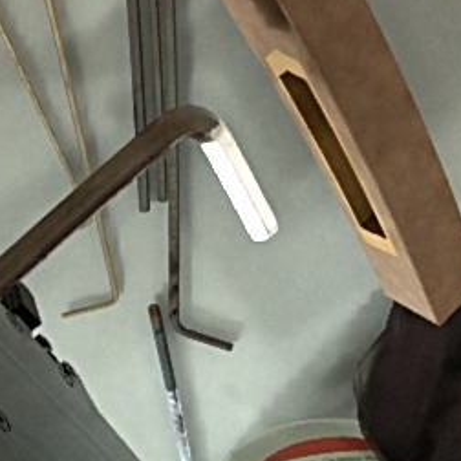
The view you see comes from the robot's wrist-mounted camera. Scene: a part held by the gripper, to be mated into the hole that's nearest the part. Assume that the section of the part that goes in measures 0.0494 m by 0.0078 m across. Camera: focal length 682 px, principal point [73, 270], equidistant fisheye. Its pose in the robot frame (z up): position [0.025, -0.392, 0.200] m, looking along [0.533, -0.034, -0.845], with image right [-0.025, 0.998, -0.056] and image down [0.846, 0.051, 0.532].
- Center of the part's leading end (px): [242, 154]
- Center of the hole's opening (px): [335, 157]
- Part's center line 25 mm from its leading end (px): [179, 212]
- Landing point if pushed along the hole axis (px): [273, 128]
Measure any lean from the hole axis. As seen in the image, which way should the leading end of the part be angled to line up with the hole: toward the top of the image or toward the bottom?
bottom
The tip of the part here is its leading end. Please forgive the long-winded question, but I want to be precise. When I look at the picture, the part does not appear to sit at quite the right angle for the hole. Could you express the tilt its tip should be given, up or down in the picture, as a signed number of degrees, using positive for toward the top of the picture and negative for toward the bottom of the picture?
-2°
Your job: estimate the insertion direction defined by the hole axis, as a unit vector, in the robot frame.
[-0.56, 0.73, -0.38]
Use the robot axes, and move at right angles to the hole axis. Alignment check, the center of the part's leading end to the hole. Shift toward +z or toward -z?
+z
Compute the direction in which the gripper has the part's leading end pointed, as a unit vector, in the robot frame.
[-0.54, 0.70, -0.46]
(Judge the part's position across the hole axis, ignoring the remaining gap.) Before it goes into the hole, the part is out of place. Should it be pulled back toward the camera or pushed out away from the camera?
Pulled back
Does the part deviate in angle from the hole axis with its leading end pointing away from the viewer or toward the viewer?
Away
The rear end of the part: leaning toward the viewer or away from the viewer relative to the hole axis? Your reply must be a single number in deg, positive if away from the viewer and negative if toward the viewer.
-4
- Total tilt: 5°
